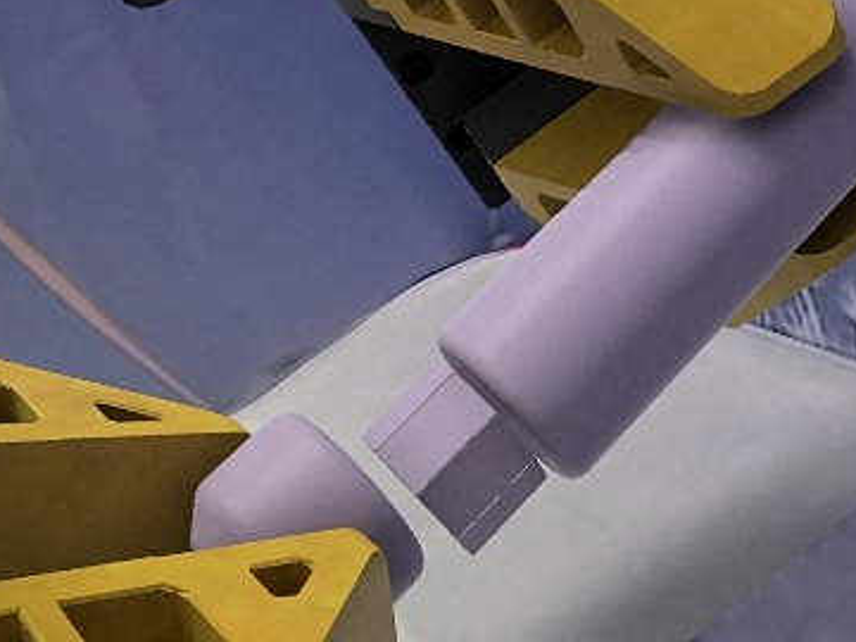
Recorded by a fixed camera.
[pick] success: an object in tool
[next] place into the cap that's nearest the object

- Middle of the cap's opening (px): [356, 485]
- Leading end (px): [415, 496]
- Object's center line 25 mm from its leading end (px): [580, 327]
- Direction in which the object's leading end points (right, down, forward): [-0.70, 0.66, -0.26]
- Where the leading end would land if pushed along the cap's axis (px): [385, 527]

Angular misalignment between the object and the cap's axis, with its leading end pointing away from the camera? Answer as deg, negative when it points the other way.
9

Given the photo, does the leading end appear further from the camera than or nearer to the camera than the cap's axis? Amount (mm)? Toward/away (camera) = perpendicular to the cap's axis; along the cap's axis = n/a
Further, 4.8 mm
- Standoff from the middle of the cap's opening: 4.3 mm
